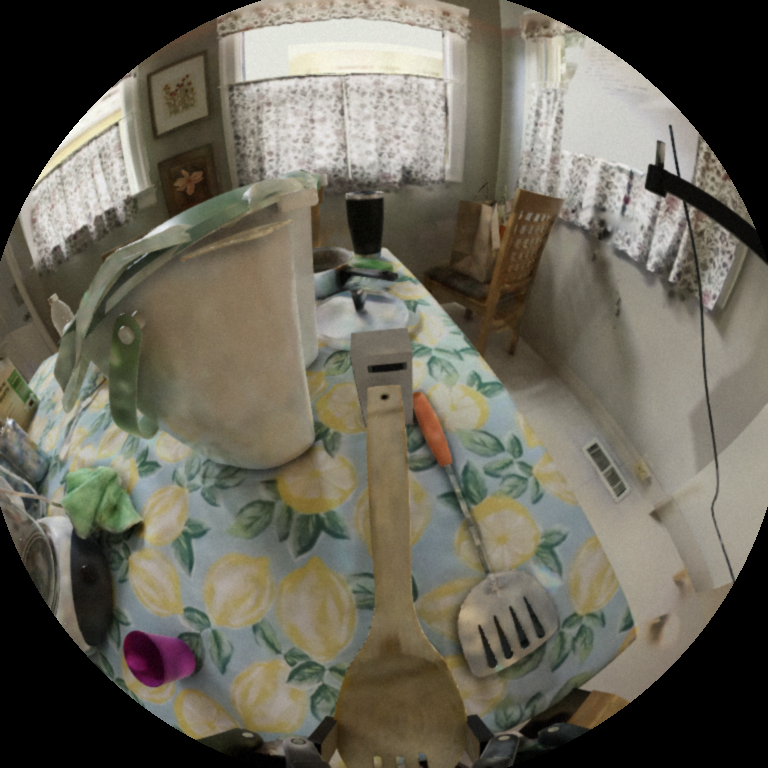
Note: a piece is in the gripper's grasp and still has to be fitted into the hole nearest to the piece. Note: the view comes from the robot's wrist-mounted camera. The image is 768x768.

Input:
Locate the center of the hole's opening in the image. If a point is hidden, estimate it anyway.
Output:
(387, 367)

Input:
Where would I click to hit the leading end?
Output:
(383, 387)

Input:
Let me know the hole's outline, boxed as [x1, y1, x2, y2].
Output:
[370, 363, 403, 372]

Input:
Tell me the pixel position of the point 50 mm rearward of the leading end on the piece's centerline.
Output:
(386, 439)

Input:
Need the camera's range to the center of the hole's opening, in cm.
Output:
23.4 cm

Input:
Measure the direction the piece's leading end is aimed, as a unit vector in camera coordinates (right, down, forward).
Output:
[-0.04, -0.70, 0.72]

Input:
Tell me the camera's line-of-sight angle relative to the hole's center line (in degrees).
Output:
43°

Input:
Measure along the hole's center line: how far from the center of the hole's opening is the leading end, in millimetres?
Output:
20.1 mm

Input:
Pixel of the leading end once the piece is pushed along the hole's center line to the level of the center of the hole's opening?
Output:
(382, 370)

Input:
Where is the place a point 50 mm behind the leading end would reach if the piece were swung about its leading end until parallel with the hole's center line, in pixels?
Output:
(387, 441)

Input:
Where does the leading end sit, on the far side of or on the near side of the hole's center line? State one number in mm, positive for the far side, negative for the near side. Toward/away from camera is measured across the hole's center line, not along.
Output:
2.4

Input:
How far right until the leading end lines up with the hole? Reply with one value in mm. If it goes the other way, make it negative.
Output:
4.4

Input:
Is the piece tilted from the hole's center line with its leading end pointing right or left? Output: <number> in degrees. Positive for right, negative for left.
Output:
1

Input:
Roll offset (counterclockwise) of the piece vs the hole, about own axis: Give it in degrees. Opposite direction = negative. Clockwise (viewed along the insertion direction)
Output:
1

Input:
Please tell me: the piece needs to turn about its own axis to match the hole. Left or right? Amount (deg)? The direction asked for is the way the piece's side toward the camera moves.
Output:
right, 1°

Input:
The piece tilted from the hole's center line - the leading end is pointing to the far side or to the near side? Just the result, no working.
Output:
far side
